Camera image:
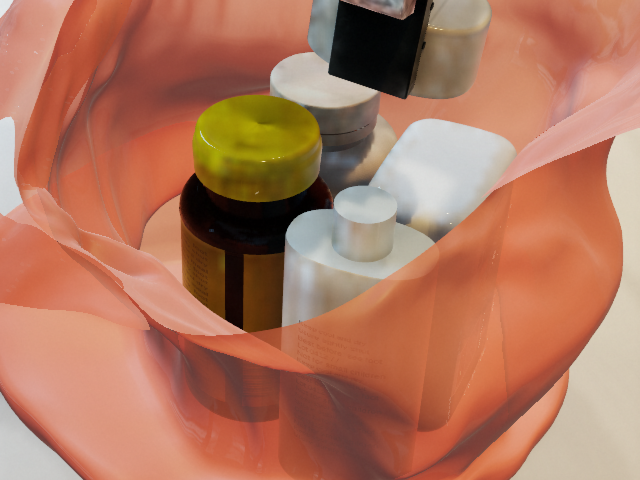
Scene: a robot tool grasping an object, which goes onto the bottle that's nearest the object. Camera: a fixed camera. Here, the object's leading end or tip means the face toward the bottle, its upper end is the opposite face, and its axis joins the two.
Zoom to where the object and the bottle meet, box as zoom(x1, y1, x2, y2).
zoom(270, 0, 570, 300)
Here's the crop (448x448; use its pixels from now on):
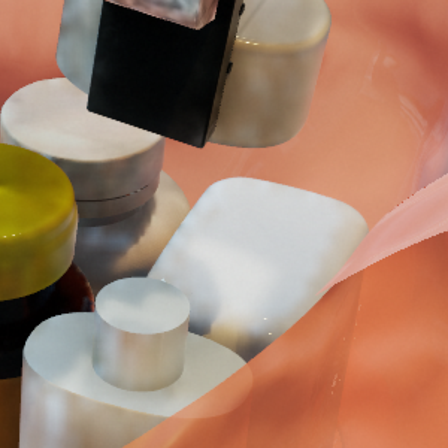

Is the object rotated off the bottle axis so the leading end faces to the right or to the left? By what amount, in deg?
left, 5 degrees

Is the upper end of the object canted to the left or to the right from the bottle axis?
right

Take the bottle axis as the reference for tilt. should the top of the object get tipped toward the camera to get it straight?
no

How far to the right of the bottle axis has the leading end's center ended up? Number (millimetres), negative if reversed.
3.5

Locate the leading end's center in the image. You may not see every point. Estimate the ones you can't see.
(181, 83)

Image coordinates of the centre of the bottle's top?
(142, 305)

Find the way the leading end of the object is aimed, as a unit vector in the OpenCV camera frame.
[-0.13, 0.72, 0.69]

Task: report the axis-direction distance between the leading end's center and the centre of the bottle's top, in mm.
47.8 mm

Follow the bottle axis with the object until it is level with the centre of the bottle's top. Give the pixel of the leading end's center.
(161, 304)
